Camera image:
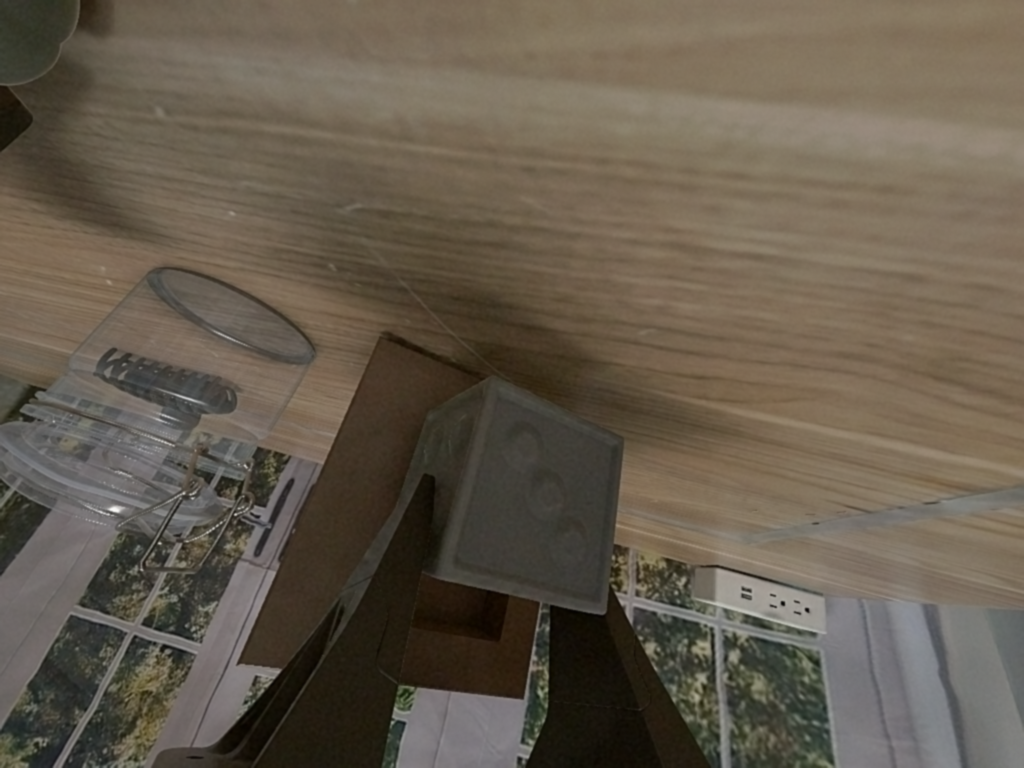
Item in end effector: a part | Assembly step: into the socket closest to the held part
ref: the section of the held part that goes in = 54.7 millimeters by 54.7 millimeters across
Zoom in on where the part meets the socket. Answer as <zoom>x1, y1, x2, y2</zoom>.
<zoom>260, 300, 660, 700</zoom>
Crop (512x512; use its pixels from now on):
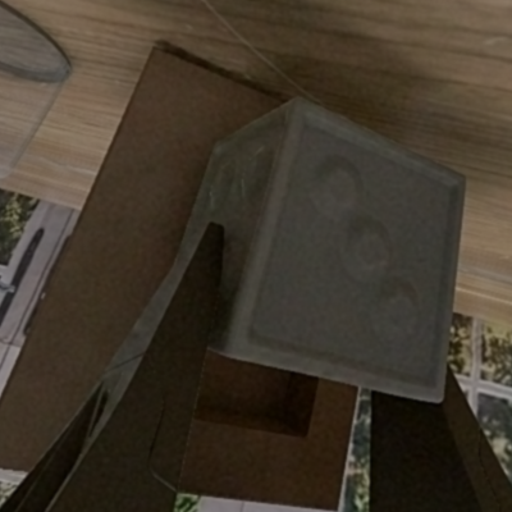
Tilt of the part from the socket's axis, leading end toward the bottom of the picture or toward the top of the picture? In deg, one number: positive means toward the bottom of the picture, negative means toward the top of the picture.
-1
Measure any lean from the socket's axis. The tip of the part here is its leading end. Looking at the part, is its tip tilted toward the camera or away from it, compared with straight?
toward
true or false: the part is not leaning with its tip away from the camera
true
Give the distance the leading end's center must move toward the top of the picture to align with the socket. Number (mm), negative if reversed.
-22.5
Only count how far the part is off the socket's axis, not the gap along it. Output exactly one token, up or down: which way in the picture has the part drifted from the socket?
up
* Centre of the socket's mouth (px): (251, 326)
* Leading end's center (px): (266, 251)
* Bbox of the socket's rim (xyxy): [133, 216, 342, 438]
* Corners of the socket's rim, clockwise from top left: (197, 216), (342, 262), (307, 438), (133, 409)
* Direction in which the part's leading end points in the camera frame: [-0.52, 0.25, 0.82]
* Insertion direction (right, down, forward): [-0.45, 0.28, 0.85]
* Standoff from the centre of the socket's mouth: 13.6 mm
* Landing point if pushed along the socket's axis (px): (252, 253)
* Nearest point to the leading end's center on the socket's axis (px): (266, 330)
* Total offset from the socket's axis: 22.7 mm
